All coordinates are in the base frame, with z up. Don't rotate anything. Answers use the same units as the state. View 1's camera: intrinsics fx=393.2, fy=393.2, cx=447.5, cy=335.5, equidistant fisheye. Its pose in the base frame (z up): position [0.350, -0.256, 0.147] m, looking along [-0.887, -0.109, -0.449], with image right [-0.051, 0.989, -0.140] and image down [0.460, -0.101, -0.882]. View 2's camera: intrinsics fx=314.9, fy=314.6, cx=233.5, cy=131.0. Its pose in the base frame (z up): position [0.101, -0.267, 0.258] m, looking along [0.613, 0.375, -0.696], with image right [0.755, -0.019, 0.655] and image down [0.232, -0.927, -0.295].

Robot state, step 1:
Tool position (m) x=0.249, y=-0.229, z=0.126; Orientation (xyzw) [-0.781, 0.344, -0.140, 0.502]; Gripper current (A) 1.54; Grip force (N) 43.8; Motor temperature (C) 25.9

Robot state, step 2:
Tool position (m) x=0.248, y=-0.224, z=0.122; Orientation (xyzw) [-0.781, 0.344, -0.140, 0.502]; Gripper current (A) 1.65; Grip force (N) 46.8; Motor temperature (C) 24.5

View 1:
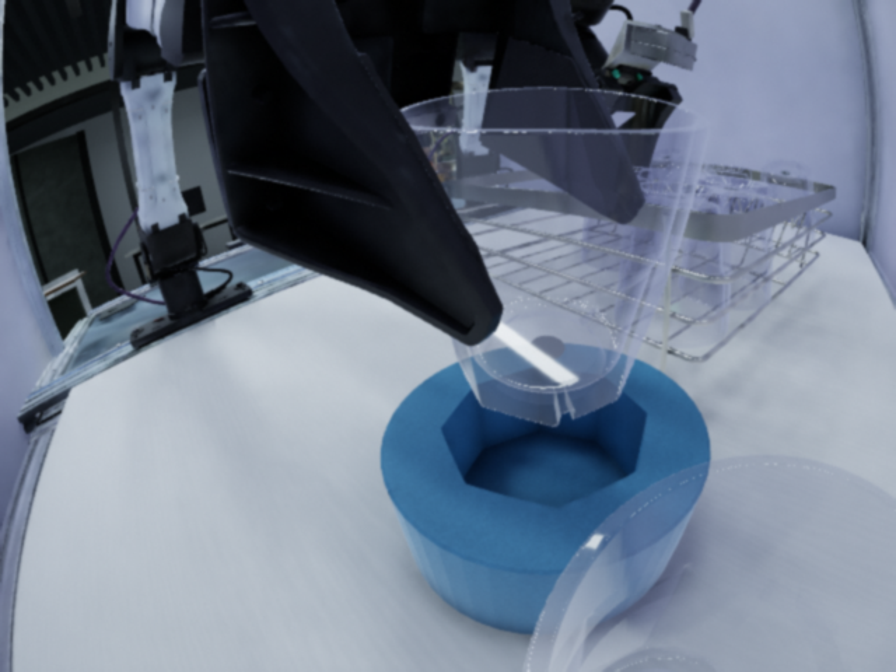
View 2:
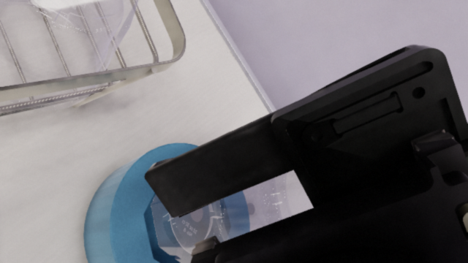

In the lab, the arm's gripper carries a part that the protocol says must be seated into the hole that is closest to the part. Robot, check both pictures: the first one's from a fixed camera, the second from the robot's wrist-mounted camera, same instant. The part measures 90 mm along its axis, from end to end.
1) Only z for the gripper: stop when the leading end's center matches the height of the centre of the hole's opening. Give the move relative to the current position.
x=0.000, y=0.000, z=-0.019
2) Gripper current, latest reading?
1.65 A
